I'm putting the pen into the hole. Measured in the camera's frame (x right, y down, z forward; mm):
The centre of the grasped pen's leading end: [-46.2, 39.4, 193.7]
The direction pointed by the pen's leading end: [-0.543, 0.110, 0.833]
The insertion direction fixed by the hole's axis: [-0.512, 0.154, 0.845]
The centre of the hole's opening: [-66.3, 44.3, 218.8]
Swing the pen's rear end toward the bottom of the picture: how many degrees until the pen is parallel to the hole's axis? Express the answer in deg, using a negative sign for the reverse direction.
-2

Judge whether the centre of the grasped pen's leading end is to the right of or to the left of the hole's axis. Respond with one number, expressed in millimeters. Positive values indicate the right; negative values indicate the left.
4.1

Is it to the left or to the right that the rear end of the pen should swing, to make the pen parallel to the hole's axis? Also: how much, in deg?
2 degrees left
